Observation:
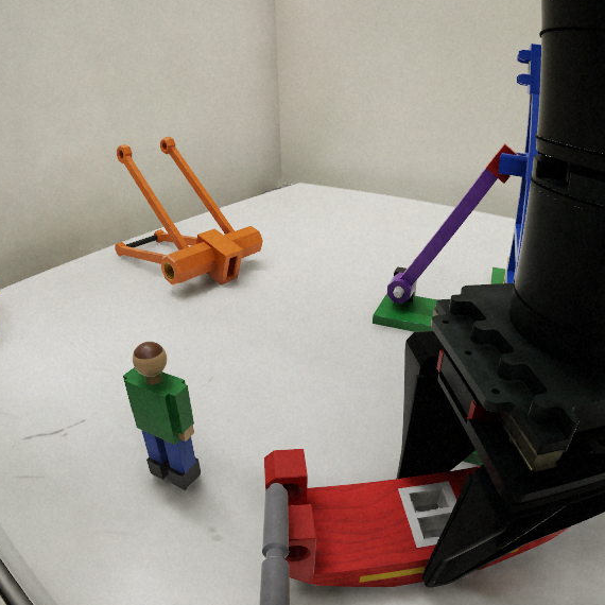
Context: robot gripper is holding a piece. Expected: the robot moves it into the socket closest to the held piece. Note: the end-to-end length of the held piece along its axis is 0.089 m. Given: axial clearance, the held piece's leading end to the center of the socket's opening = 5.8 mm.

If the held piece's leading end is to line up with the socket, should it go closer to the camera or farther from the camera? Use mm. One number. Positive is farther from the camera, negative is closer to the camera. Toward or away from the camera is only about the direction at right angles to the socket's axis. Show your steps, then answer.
Leading end at (276, 488), socket at (289, 491)
Gap along the axis ≈ 5.8 mm
Pushed straight in, it lands at (275, 476)
Its miss has a component of 16.6 px closer to the camera
Scale that way ≈ 1.65 px/mm
Offset = 16.6 / 1.65 = 10.1 mm
=> +10.1
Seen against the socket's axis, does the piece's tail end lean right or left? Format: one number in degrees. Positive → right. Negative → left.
-3
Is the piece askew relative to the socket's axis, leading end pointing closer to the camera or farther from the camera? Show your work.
If it were straight, the piece would be seen about 51° from end-on
It's seen about 36° from end-on
Its tail end leans 51 - 36 = 15° closer to the camera, so its leading end points farther from the camera
=> Farther
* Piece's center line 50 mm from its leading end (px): (274, 589)
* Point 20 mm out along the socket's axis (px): (293, 533)
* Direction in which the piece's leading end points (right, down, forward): [0.01, -0.22, 0.98]
